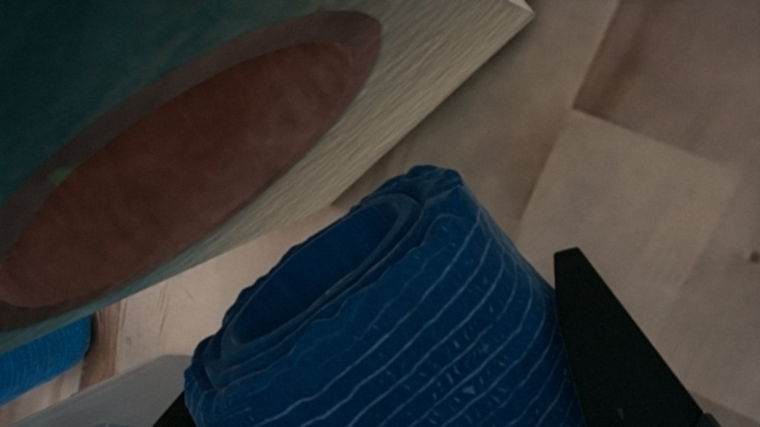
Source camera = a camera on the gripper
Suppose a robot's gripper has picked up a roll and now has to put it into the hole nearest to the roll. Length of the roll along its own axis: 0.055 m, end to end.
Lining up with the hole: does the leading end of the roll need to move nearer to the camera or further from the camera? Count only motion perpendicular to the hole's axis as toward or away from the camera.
nearer
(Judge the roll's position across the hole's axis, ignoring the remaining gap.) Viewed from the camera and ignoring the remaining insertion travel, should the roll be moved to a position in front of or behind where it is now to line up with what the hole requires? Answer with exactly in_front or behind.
in_front
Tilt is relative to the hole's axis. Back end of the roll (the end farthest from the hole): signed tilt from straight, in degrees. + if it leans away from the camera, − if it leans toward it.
17°
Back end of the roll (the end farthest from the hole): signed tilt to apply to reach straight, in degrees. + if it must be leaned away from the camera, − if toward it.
-17°
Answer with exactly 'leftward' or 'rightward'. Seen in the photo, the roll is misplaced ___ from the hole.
rightward
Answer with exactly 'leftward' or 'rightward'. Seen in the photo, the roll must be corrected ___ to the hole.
leftward
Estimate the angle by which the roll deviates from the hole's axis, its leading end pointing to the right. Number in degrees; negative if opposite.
-2
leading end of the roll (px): (308, 264)
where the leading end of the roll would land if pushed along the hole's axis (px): (227, 161)
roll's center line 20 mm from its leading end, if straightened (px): (400, 379)
